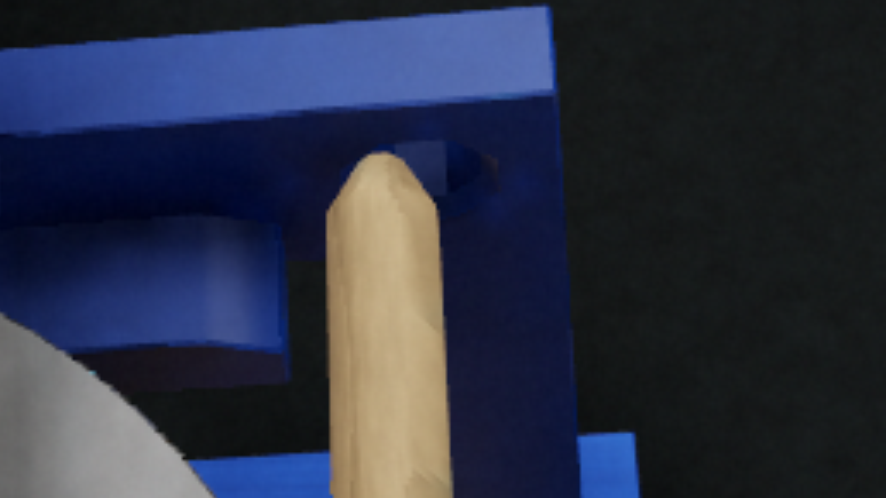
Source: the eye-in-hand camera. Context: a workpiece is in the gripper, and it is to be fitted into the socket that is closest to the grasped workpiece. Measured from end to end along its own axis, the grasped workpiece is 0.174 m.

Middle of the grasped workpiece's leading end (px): (381, 166)
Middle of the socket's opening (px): (419, 180)
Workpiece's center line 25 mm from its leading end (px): (389, 426)
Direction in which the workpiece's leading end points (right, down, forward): [0.05, -0.72, 0.69]
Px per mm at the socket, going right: 13.2
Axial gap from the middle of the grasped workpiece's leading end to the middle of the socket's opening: 2.6 mm
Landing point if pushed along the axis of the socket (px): (379, 136)
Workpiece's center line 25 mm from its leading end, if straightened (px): (397, 474)
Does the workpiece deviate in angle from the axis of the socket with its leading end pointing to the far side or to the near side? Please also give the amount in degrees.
Far side, 14.4°
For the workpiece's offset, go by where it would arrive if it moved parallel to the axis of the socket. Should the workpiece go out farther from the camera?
Yes
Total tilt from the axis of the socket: 14.4°
